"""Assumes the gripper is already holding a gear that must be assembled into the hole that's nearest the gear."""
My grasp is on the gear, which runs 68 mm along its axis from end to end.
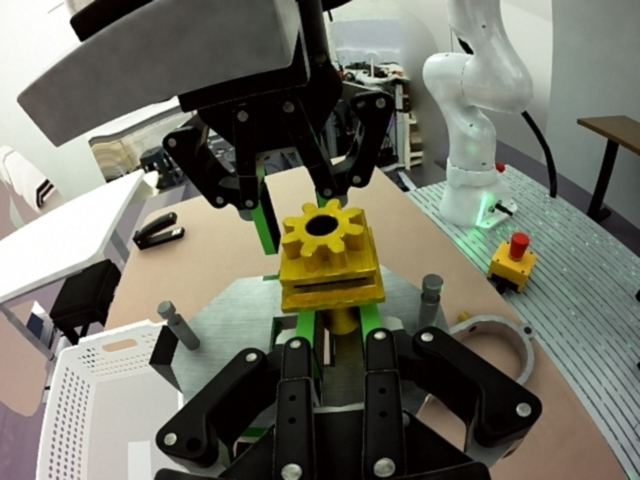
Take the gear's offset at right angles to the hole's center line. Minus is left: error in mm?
24.8 mm

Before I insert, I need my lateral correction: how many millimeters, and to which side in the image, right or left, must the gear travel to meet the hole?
24.8 mm, left

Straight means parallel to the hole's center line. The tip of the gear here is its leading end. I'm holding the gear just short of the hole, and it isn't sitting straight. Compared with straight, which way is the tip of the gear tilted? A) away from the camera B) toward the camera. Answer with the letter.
A

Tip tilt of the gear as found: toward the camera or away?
As found, the tip is tilted 5° away from the camera.

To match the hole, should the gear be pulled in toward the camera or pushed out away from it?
Pulled in

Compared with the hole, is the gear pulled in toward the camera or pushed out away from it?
Pushed out
